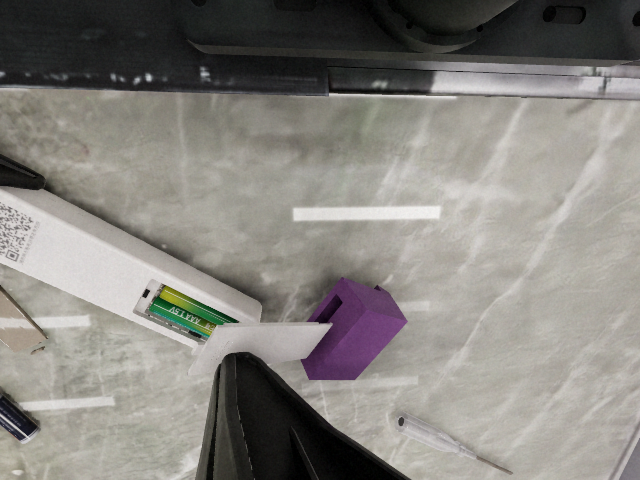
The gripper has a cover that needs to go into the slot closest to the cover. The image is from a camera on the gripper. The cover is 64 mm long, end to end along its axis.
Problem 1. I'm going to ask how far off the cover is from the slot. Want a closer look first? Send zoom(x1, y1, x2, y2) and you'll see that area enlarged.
zoom(150, 230, 370, 450)
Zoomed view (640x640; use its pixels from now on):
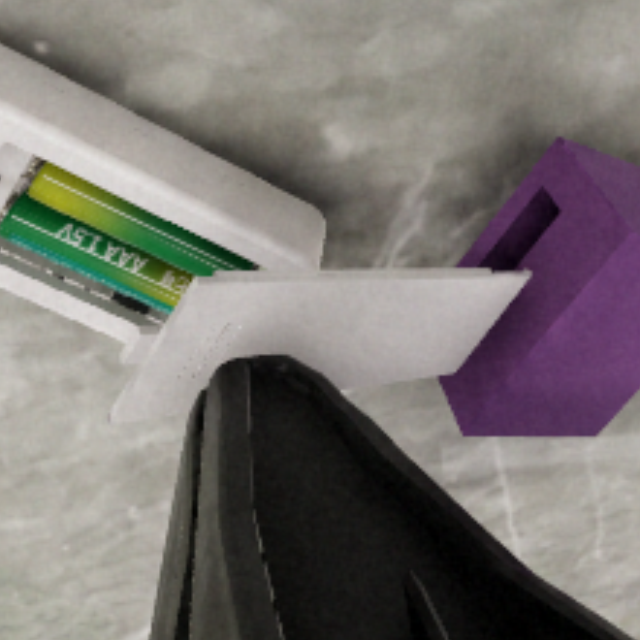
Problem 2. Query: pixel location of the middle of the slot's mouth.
(505, 255)
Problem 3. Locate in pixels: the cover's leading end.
(494, 321)
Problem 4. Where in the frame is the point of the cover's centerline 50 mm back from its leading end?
(236, 343)
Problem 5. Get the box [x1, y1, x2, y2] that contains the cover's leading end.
[455, 269, 534, 371]
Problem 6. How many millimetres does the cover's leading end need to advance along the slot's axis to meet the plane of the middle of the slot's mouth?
2.7 mm
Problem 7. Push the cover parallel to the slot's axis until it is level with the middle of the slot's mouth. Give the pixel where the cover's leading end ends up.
(505, 323)
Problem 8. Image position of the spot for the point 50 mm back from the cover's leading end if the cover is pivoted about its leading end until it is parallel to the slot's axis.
(229, 285)
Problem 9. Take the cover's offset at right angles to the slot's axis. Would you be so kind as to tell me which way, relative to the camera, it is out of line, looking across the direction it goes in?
Toward the camera
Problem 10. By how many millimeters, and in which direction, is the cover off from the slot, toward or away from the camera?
2.4 mm toward the camera
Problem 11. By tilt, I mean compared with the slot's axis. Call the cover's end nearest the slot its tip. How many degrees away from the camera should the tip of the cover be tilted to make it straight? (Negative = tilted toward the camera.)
-5.2°
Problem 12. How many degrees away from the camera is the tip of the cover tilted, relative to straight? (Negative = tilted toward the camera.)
5.2°
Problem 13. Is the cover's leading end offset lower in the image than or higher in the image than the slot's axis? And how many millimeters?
lower, 11.3 mm
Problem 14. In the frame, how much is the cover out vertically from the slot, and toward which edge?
11.3 mm, toward the bottom edge
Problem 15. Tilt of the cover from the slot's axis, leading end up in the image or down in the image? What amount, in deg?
up, 7.4 deg
